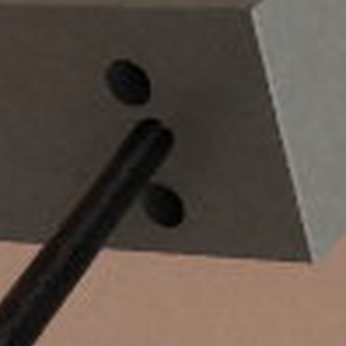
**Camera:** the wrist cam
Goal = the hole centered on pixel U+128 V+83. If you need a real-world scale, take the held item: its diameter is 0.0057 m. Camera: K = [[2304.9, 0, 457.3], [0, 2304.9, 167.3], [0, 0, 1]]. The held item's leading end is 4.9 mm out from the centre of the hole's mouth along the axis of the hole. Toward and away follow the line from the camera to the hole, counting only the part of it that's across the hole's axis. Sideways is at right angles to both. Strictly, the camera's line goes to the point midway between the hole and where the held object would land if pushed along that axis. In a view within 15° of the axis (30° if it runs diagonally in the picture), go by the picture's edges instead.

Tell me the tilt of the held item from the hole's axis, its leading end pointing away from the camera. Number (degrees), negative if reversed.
16
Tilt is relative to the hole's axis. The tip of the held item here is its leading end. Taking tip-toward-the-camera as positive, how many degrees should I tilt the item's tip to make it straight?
16 degrees
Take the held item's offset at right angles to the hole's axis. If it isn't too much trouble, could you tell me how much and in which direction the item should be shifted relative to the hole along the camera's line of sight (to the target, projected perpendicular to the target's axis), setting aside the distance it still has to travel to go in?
1.4 mm away from the camera
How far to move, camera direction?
1.4 mm away from the camera.
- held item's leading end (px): (152,138)
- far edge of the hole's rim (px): (114,96)
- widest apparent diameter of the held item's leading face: 44 px
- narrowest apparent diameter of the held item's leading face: 39 px
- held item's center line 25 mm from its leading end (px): (93,218)
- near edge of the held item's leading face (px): (167,125)
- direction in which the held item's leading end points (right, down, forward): [0.16, -0.40, 0.90]
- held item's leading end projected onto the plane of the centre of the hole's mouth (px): (172,121)
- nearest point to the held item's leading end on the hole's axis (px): (108,100)
